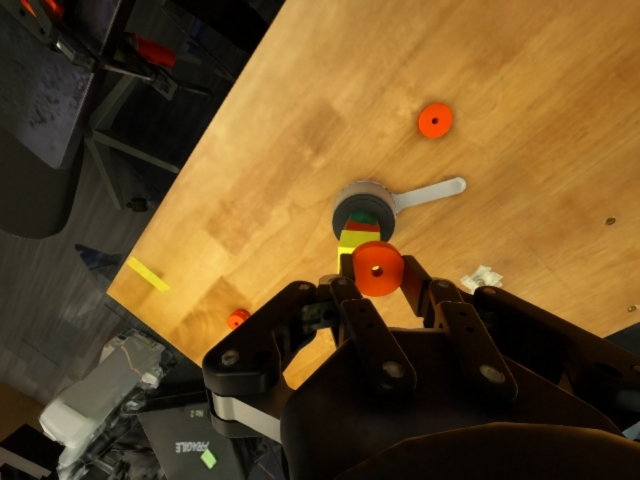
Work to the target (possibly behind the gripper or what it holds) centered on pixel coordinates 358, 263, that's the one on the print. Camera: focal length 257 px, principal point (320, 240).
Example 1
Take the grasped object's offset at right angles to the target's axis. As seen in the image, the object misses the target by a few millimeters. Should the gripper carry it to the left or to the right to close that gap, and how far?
To the left, 12 mm

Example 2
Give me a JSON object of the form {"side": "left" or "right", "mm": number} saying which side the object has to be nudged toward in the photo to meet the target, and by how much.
{"side": "left", "mm": 12}

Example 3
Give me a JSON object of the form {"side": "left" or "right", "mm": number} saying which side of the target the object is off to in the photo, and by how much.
{"side": "right", "mm": 12}

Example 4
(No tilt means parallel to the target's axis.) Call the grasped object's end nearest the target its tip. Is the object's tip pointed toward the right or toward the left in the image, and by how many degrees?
Toward the left, 8°

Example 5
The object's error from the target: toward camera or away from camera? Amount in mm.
Toward camera, 18 mm.

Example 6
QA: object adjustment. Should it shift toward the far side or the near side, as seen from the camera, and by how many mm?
Far side, 18 mm

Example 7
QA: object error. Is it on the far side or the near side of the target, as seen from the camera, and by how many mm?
Near side, 18 mm
